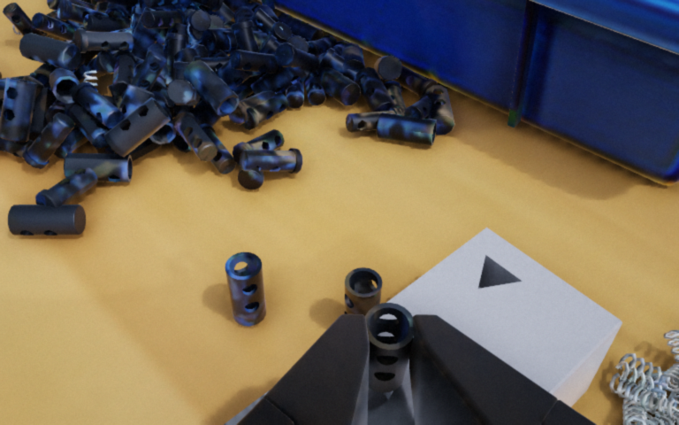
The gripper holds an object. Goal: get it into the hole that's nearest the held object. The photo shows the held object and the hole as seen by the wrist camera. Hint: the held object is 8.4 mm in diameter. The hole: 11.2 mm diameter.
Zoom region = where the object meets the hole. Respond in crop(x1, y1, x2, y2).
crop(330, 245, 510, 425)
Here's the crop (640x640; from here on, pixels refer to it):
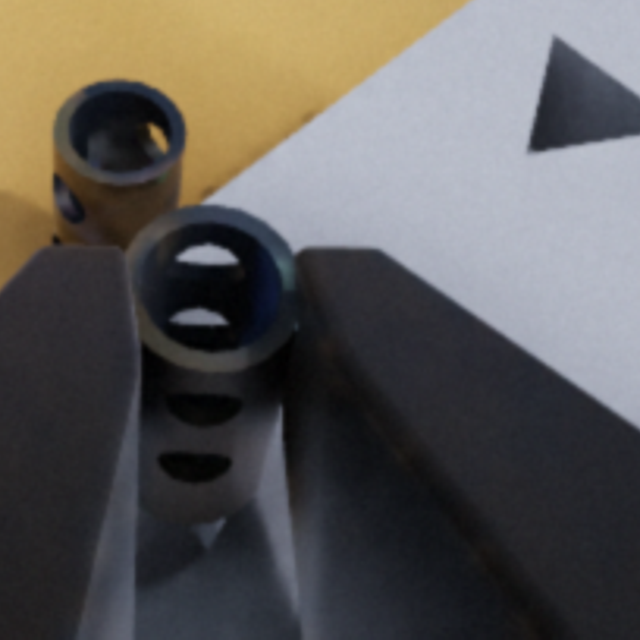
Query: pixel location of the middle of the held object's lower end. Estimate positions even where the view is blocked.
[186, 449]
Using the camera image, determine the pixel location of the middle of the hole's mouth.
[120, 484]
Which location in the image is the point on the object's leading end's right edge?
[269, 457]
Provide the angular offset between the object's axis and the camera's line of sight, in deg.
23.9°
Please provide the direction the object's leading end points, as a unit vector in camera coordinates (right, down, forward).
[-0.01, 0.61, 0.80]
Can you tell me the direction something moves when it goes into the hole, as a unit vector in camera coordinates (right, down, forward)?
[0.00, 0.71, 0.71]
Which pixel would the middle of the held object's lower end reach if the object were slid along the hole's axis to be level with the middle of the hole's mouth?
[185, 460]
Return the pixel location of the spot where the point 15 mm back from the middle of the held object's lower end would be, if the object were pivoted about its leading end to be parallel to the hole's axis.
[201, 279]
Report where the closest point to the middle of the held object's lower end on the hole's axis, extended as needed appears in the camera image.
[120, 473]
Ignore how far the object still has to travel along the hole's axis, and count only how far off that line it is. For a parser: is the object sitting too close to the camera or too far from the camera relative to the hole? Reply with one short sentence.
It is too far from the camera.
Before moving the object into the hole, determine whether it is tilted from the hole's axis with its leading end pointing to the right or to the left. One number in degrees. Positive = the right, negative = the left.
-1.3
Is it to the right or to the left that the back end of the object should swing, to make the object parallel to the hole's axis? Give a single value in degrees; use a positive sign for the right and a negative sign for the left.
-1.3
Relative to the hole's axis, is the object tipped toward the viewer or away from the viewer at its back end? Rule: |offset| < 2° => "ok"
toward
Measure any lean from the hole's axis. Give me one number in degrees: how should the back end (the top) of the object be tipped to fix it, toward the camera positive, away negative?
-7.5°
